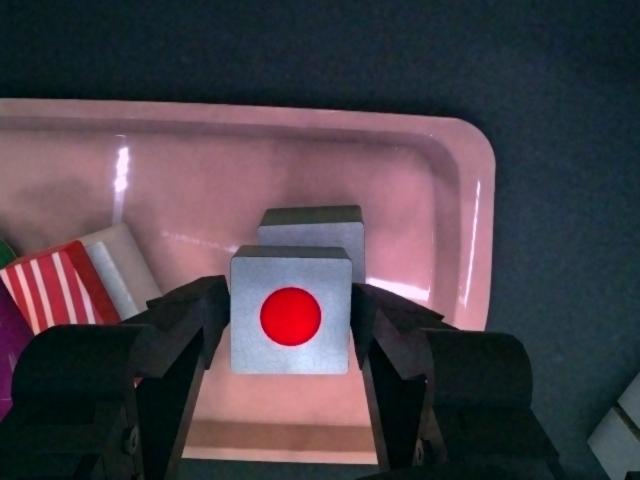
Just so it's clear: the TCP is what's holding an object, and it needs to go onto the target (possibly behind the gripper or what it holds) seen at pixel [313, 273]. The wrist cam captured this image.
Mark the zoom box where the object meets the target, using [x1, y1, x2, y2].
[190, 170, 450, 430]
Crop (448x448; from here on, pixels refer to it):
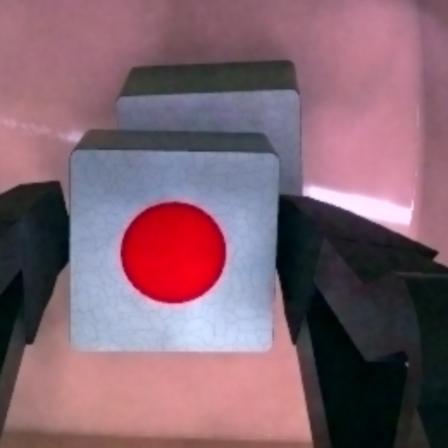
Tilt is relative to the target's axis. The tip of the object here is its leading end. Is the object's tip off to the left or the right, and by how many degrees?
The left, 2.8°
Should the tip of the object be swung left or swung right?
It should be swung right.
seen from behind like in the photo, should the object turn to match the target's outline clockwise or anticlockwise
anticlockwise
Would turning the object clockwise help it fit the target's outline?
No.
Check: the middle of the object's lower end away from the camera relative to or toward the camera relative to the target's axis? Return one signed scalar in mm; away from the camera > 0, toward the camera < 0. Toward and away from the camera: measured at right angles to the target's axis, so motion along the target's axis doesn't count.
8
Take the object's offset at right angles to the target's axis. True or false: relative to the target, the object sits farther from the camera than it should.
True
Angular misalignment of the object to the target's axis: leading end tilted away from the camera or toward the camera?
Away
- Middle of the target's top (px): [212, 179]
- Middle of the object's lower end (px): [174, 220]
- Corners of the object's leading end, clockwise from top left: [83, 128], [268, 131], [262, 309], [82, 308]
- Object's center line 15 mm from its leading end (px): [173, 243]
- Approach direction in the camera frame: [0.03, -0.35, 0.94]
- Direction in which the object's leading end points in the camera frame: [-0.05, -0.15, 0.99]
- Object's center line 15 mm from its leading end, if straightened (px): [167, 258]
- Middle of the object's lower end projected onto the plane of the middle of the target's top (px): [176, 209]
